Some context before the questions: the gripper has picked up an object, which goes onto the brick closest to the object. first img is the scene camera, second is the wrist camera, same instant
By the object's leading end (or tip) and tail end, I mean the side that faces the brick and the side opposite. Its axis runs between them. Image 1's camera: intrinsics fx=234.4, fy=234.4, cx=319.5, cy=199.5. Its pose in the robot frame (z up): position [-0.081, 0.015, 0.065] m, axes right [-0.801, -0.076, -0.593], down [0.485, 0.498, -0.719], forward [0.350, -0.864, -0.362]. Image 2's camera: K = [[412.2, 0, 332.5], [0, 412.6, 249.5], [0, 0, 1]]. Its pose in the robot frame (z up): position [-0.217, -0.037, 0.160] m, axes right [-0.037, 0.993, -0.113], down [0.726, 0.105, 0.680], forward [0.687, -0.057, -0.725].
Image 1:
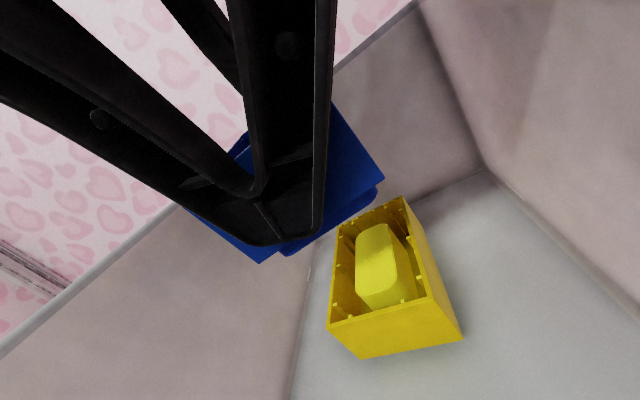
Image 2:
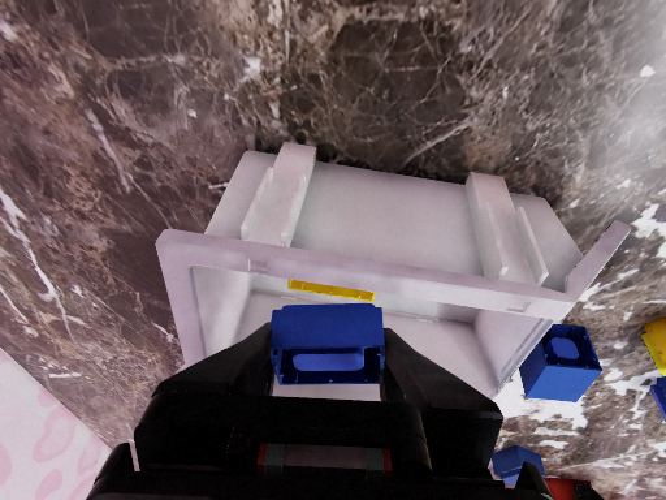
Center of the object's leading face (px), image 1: [322, 187]
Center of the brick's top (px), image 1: [369, 250]
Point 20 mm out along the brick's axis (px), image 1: [337, 210]
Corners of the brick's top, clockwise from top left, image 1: [336, 226], [402, 194], [435, 299], [324, 330]
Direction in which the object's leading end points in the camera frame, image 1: [0.62, 0.66, 0.43]
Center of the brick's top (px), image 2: [333, 276]
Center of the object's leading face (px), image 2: [330, 321]
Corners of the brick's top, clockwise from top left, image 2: [289, 247], [384, 262], [373, 303], [287, 289]
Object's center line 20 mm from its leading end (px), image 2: [328, 358]
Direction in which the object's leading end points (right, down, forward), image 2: [0.03, -0.70, 0.71]
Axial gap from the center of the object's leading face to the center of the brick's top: 30.0 mm
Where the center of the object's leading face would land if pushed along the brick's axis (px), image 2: [336, 274]
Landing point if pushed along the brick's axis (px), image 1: [374, 252]
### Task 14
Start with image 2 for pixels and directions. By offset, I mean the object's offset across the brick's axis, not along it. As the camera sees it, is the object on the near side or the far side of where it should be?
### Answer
the near side
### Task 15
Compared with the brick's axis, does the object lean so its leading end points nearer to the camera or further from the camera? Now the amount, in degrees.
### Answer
Nearer, 1°
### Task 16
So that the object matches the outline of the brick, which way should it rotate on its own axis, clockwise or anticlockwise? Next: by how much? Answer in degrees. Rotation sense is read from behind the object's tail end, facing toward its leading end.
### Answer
Clockwise, 10°
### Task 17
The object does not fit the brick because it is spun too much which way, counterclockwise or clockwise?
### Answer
counterclockwise
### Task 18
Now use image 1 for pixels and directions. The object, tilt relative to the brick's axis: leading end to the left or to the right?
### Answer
Right
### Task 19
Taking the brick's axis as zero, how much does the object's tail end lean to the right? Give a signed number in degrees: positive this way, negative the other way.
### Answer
-3
